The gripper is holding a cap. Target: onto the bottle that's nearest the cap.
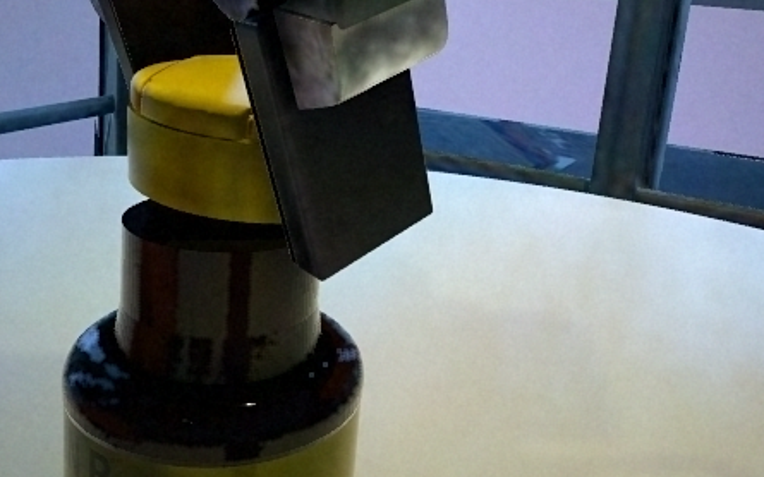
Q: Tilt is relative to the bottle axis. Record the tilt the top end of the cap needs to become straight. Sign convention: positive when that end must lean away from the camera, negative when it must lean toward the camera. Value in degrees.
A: 3°
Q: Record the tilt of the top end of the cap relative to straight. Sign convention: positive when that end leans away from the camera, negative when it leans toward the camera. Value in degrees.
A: -3°
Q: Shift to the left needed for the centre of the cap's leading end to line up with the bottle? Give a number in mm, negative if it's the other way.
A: 4.6
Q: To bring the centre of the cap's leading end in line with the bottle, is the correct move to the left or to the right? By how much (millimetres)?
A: left, 4.6 mm
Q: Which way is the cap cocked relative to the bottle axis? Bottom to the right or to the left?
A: left
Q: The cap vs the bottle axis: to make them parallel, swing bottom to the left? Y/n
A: no
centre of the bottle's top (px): (225, 218)
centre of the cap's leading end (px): (255, 178)
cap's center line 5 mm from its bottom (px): (258, 148)
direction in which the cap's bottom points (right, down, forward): [-0.12, 0.96, 0.26]
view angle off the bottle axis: 72°
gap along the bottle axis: 7.2 mm
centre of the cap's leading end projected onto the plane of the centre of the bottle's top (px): (253, 221)
